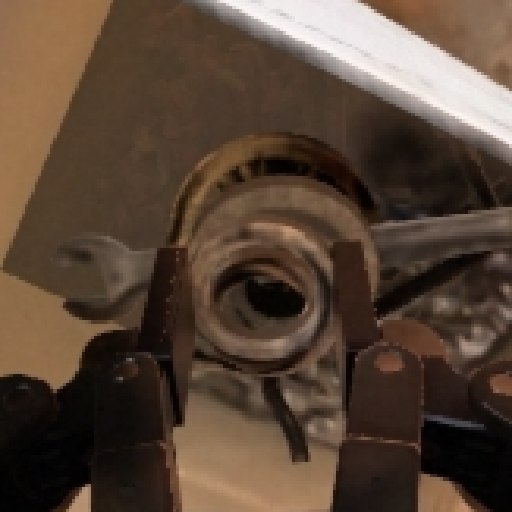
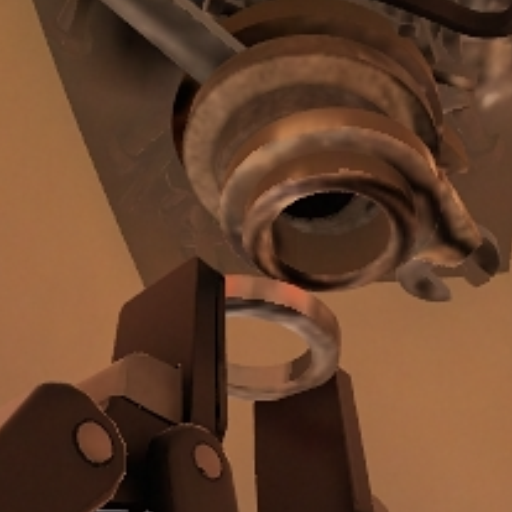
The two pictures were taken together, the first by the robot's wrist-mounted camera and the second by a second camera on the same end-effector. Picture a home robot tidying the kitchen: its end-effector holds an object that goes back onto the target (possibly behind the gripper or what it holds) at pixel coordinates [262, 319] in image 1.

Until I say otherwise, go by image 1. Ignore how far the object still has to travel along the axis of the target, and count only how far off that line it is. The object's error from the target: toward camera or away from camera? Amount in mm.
Toward camera, 19.1 mm.
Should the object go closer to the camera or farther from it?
Farther
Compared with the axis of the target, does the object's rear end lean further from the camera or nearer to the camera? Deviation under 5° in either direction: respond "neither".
neither
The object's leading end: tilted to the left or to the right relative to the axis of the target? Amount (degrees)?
0°
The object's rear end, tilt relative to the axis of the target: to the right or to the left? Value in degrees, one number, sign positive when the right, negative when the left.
0
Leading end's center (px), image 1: (262, 284)
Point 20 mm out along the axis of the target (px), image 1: (262, 360)
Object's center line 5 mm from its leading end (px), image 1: (262, 294)
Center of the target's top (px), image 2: (331, 239)
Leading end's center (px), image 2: (249, 333)
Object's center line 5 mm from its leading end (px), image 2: (247, 353)
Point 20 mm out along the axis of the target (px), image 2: (330, 317)
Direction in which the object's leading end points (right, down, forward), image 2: [0.10, -0.58, 0.80]
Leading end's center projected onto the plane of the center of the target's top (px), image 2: (256, 273)
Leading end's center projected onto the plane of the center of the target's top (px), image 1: (263, 255)
